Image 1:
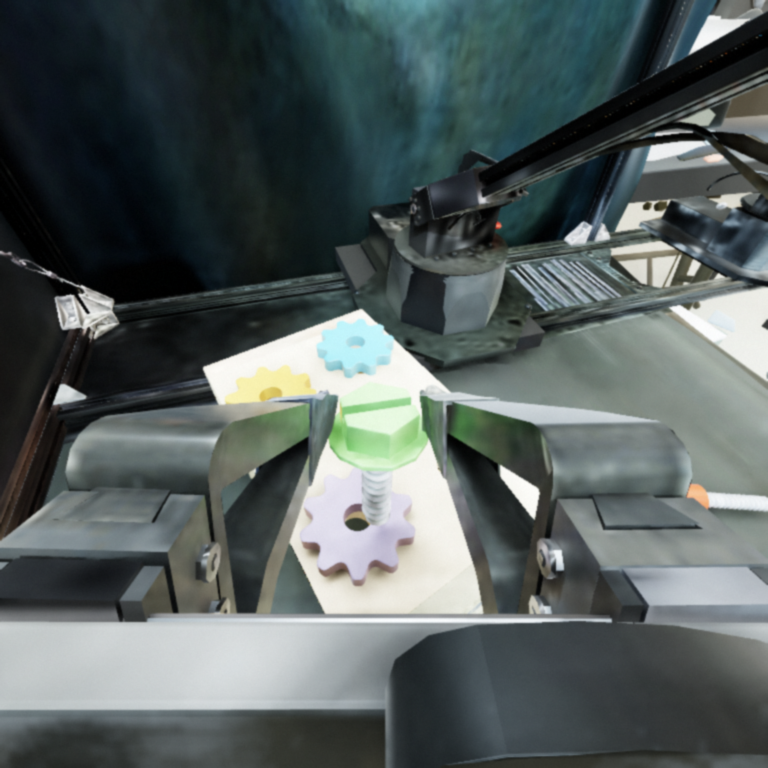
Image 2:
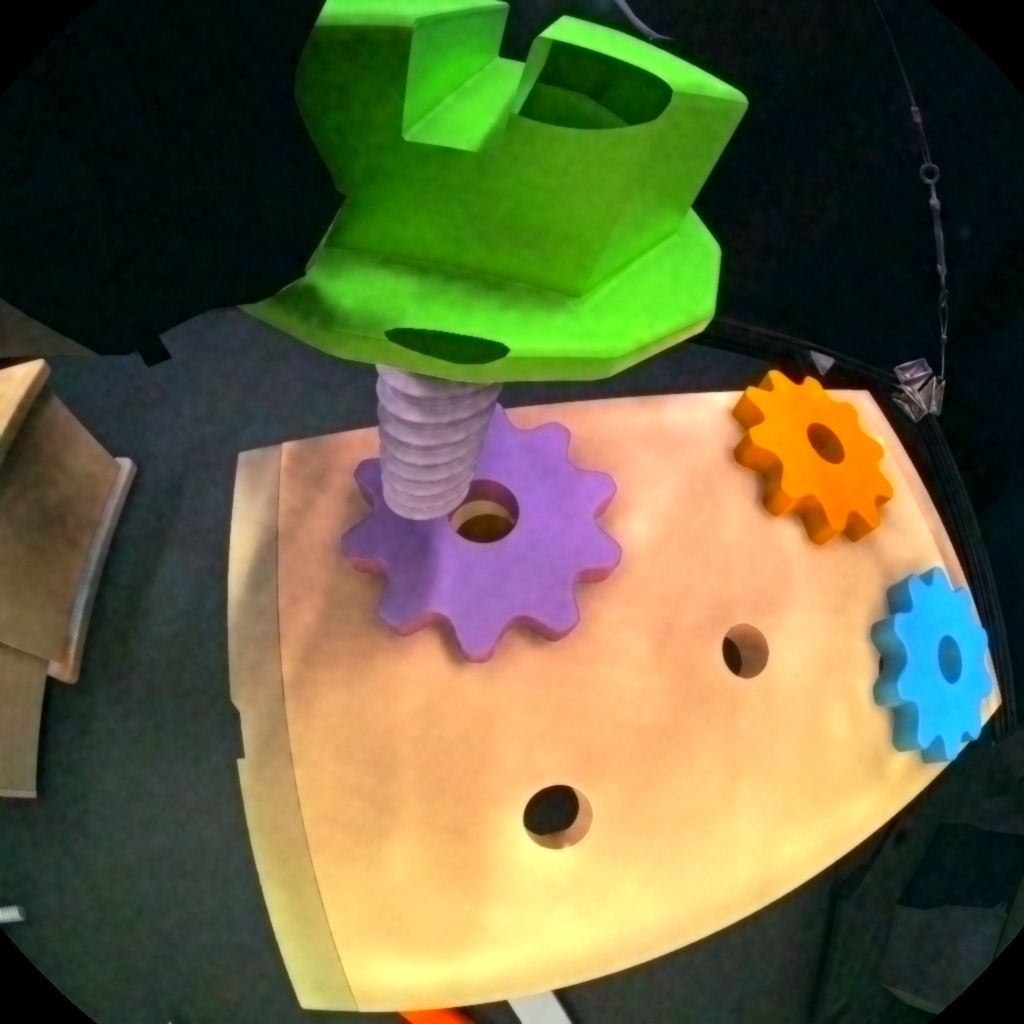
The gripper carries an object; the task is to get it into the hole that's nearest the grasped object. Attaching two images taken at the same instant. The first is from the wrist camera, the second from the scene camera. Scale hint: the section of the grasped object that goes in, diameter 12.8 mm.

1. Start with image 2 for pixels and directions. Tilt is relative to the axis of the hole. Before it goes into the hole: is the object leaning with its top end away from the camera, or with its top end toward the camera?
toward

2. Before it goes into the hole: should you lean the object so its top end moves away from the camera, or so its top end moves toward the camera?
away

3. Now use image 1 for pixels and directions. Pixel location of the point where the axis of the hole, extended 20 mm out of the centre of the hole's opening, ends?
(356, 495)

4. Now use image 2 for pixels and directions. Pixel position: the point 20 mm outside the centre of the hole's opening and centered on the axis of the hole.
(486, 446)

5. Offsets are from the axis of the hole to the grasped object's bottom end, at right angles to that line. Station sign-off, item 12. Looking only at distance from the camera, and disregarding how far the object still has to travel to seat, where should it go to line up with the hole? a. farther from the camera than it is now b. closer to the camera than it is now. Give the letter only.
a

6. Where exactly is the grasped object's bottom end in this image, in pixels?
(420, 491)

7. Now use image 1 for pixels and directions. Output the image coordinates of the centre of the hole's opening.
(357, 516)

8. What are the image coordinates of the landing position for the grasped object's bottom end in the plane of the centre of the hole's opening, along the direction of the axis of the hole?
(377, 531)

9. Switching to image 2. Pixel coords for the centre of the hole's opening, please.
(483, 509)

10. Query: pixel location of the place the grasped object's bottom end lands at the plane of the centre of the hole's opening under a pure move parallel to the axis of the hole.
(429, 537)

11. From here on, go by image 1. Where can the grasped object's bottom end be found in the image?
(377, 514)

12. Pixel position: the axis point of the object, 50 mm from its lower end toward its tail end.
(380, 427)

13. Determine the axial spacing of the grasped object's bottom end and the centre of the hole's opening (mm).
16.4 mm

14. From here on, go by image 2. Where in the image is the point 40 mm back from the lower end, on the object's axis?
(450, 265)

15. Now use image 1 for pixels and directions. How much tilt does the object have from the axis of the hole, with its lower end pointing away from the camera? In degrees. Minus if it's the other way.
-9

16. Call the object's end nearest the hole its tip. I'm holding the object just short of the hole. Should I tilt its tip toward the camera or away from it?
Away from the camera.
